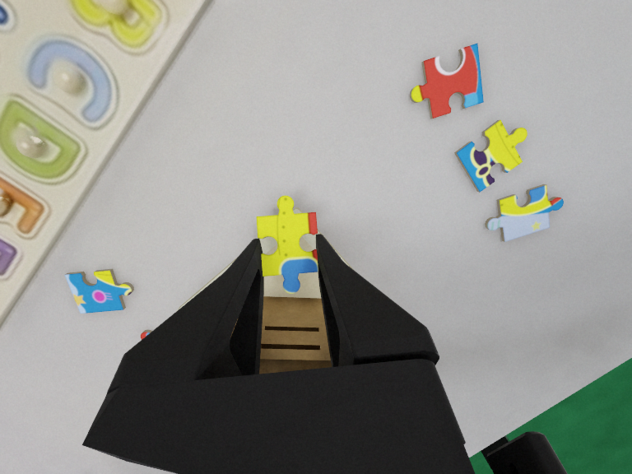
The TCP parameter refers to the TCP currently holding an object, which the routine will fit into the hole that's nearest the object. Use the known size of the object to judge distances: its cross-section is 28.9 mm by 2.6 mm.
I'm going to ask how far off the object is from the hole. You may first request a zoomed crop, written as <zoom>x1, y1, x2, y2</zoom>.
<zoom>190, 160, 440, 410</zoom>
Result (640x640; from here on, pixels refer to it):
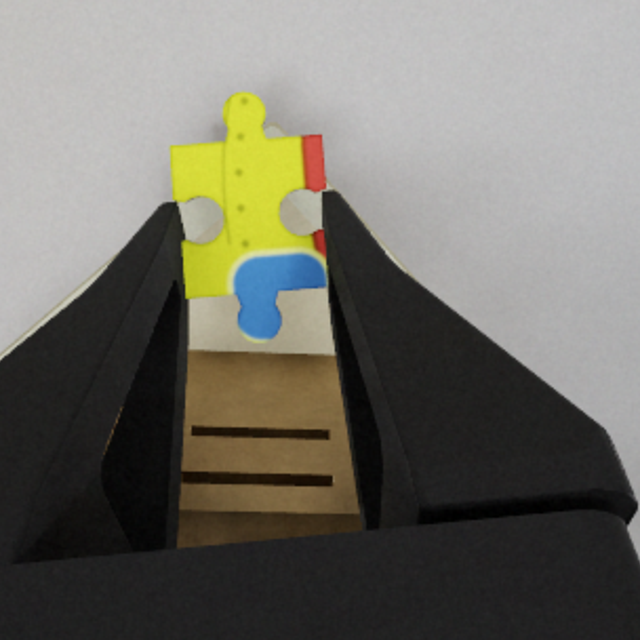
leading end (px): (261, 342)
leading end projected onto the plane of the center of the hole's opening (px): (256, 465)

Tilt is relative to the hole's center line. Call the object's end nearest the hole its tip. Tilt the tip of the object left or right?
Left
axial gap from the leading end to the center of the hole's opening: 27.7 mm

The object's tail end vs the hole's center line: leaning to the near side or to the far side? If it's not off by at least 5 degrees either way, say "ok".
far side

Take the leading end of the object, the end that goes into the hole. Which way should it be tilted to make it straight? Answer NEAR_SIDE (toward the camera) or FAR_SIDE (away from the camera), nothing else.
FAR_SIDE

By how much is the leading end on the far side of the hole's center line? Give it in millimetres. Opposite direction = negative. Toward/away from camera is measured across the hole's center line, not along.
3.8

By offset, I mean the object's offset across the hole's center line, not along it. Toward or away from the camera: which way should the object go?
Toward the camera
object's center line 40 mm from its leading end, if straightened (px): (269, 133)

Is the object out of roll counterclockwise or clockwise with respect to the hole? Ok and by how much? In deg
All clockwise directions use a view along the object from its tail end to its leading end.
0 degrees
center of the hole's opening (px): (257, 479)
